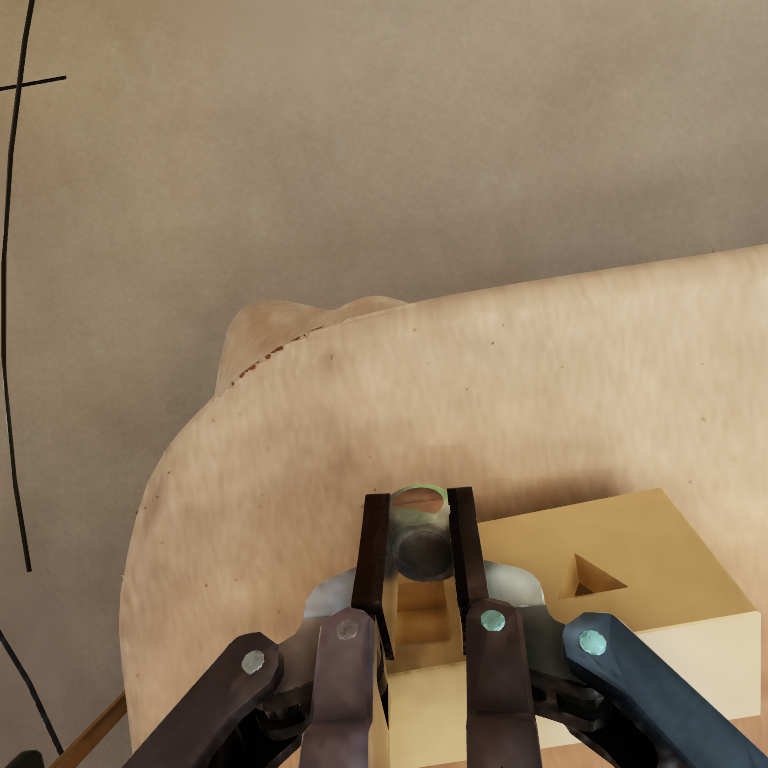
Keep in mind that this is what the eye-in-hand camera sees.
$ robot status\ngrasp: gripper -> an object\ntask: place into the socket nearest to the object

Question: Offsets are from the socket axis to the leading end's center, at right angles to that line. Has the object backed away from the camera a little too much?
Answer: Yes
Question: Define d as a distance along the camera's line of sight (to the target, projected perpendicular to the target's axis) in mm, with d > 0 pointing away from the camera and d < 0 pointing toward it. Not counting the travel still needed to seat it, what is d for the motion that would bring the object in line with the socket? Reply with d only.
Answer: -1
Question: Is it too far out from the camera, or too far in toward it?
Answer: Too far out from the camera, 1 mm.
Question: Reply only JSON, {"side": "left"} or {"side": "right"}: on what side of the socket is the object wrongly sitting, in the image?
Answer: {"side": "right"}
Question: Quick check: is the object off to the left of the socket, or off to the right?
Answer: It's off to the right.
